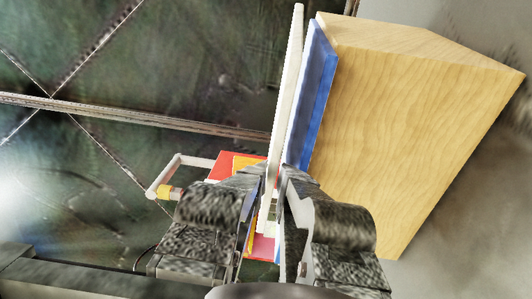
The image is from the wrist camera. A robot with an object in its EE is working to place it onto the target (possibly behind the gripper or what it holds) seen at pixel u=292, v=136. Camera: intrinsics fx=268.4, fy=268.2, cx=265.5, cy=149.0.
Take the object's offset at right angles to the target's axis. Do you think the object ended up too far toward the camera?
Yes
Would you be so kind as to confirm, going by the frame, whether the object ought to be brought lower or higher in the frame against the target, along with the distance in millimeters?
Lower, 9.0 mm
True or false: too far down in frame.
False
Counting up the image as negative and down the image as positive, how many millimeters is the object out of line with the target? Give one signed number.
-9.0 mm
